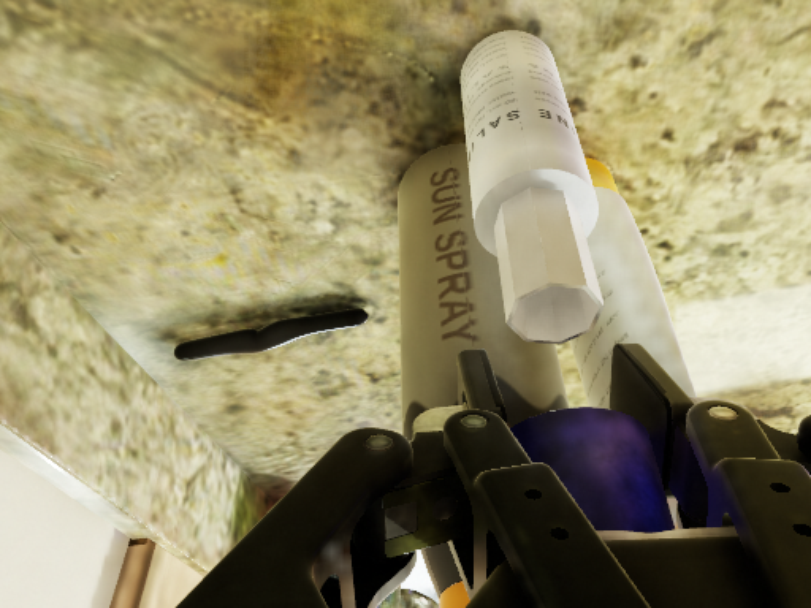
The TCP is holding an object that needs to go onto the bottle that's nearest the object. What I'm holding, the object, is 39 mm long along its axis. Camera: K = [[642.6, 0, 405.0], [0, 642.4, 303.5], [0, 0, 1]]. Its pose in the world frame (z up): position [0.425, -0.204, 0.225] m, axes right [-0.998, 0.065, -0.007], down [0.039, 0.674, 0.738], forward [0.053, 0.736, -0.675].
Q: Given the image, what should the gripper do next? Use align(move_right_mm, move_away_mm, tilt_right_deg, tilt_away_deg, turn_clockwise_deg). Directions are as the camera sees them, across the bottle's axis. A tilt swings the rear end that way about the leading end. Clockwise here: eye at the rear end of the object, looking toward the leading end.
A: align(2.5, -12.7, -1, 0, 0)
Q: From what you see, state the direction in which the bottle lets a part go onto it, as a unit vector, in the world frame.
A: [0.00, 0.00, -1.00]
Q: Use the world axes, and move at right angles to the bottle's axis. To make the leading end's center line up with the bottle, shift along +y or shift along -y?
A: -y
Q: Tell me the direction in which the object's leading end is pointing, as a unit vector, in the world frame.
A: [0.01, 0.01, -1.00]
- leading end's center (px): (569, 448)
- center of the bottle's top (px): (554, 315)
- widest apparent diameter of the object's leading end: 157 px
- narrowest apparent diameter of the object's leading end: 77 px
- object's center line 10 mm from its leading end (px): (577, 489)
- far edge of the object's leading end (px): (576, 484)
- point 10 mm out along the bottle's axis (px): (560, 347)
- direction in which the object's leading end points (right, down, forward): [-0.01, -0.73, 0.68]
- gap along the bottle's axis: 29.5 mm
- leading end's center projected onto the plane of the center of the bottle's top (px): (550, 348)
